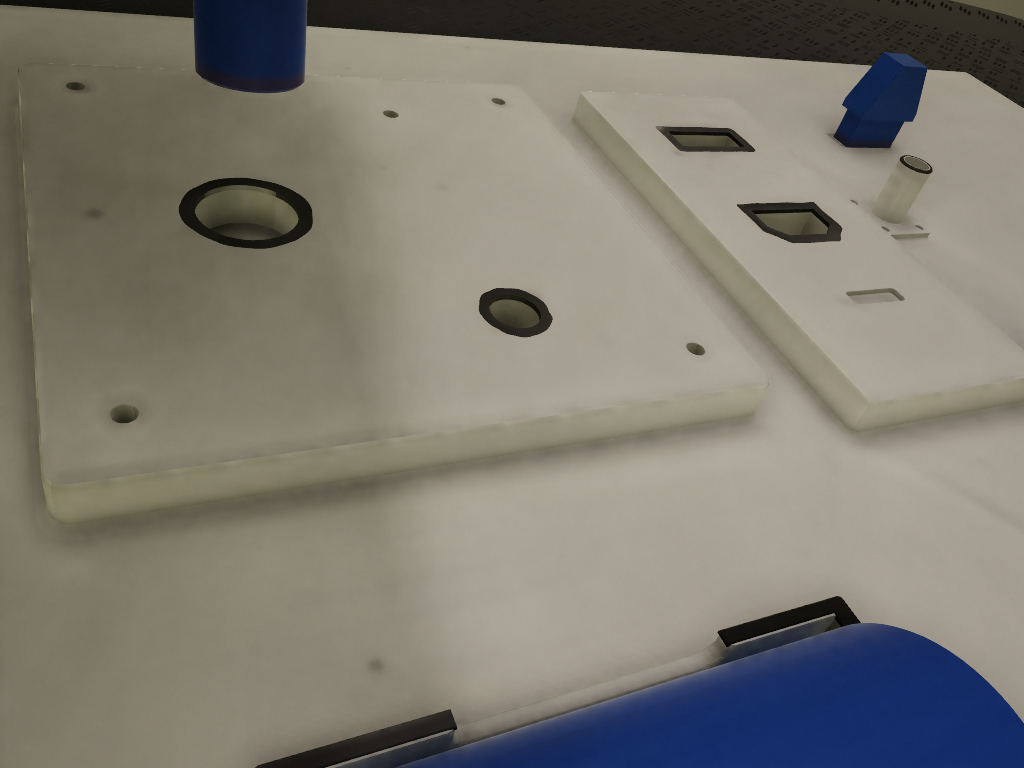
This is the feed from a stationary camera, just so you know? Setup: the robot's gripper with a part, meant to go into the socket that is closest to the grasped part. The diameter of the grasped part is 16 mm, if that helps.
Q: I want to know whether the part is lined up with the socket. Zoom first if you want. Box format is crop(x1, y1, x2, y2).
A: crop(110, 0, 440, 330)
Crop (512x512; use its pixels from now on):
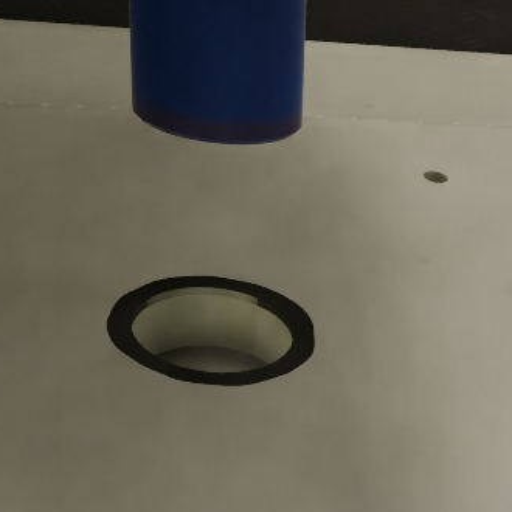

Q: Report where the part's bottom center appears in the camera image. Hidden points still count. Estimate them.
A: [218, 119]

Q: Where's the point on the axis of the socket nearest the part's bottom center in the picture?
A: [220, 119]

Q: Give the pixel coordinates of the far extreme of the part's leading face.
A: [219, 96]

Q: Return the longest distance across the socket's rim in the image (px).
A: 162

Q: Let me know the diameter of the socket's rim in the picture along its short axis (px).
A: 84

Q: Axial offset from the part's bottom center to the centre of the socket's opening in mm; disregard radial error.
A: 24 mm

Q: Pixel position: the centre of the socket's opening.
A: [213, 328]

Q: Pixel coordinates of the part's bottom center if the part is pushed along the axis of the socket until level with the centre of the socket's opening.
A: [212, 328]

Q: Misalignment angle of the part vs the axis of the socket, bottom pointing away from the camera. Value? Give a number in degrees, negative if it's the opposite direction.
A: -8

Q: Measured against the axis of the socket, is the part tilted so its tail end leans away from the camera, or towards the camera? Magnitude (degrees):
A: 8° away

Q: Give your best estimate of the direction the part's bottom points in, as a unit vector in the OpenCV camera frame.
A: [-0.17, 0.81, 0.56]

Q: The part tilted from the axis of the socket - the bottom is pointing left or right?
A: Right

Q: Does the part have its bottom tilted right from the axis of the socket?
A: Yes

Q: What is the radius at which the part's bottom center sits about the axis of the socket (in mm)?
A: 0
